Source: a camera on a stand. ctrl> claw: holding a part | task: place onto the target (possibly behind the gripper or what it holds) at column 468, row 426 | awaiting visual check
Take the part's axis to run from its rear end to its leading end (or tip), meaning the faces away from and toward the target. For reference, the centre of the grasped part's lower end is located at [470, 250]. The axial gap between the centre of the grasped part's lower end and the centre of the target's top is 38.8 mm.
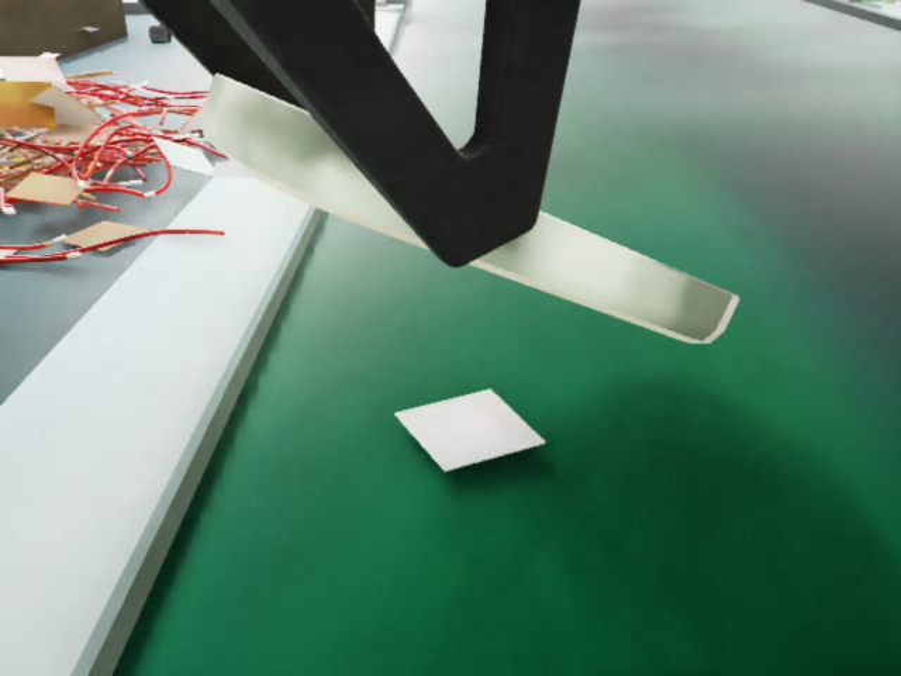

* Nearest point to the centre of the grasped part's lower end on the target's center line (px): [468, 247]
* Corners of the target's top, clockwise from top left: [395, 412], [490, 387], [546, 441], [442, 473]
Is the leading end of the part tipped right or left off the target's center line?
Left
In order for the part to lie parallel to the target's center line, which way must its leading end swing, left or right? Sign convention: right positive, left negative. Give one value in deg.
+23
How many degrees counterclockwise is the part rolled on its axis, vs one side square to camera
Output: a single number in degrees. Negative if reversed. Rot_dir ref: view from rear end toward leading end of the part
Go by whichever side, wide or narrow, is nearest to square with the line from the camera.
+32
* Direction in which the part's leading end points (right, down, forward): [-0.39, 0.91, 0.18]
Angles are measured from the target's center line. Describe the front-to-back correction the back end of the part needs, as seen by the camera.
Leaning toward the camera
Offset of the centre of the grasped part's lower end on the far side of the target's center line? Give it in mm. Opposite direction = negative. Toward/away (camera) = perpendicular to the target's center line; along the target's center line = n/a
-1.4
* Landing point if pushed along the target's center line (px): [470, 430]
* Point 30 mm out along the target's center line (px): [468, 291]
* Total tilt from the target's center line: 28°
